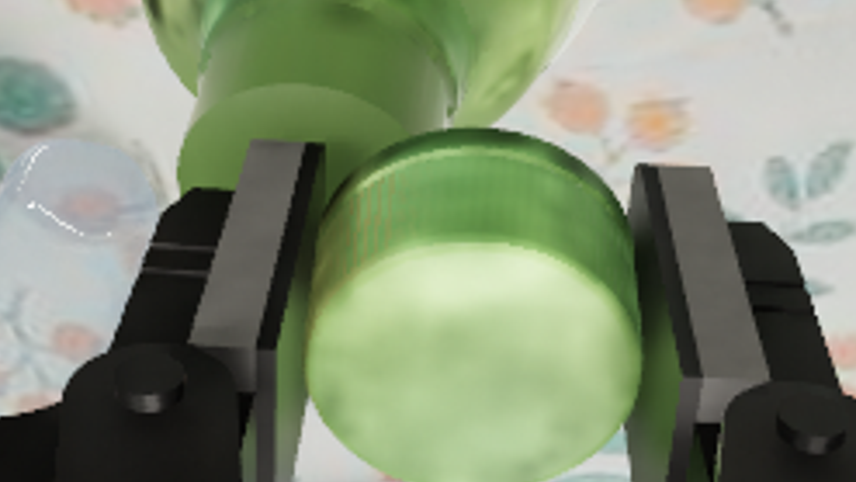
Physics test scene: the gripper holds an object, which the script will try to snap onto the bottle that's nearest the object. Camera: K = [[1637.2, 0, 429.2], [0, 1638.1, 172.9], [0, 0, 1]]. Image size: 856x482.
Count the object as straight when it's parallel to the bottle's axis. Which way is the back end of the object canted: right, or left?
It's canted right.
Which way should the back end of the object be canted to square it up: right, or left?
It should be canted left.
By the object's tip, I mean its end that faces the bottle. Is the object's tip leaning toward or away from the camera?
It's leaning away from the camera.
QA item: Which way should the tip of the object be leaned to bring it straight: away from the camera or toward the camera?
The tip should be leaned 6° toward the camera.
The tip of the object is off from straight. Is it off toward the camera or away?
away
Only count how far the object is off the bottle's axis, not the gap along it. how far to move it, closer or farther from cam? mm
closer, 1.3 mm
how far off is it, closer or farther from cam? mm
farther, 1.3 mm
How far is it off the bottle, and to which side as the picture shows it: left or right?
17.0 mm to the right
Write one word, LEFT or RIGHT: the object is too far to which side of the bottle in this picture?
RIGHT
